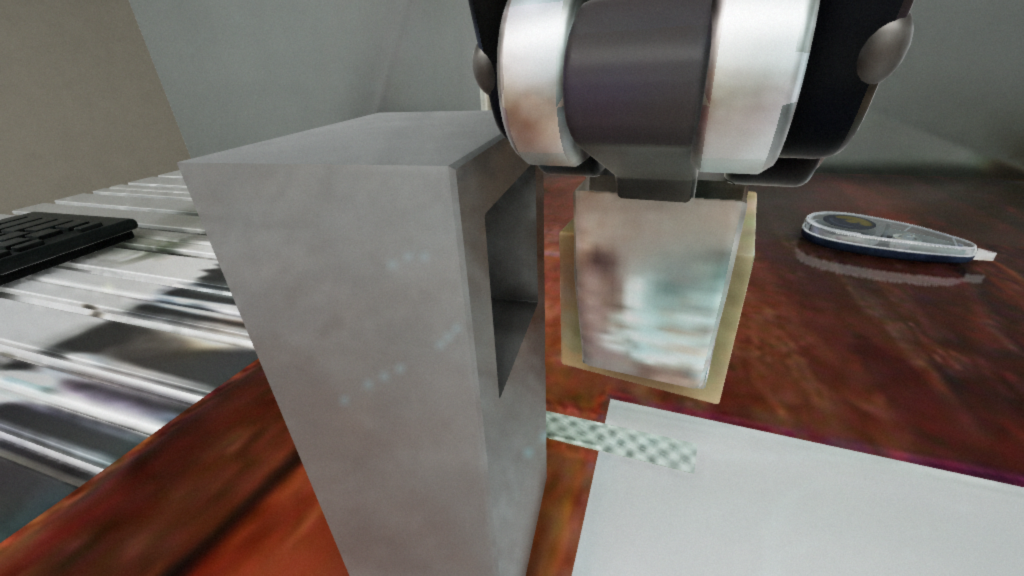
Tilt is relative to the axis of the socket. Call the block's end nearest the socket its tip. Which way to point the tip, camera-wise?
Toward the camera.
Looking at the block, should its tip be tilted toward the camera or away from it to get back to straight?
toward
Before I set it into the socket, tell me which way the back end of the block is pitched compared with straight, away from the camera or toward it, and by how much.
Toward the camera by 11°
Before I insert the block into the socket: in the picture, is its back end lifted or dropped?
Dropped
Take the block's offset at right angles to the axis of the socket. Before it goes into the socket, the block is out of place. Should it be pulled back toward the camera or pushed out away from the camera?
Pulled back
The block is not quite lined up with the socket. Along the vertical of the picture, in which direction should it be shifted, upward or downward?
Downward
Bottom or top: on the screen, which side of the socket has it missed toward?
top
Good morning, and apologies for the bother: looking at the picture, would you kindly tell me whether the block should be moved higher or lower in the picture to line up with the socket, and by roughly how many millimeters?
Lower, by 1.2 mm
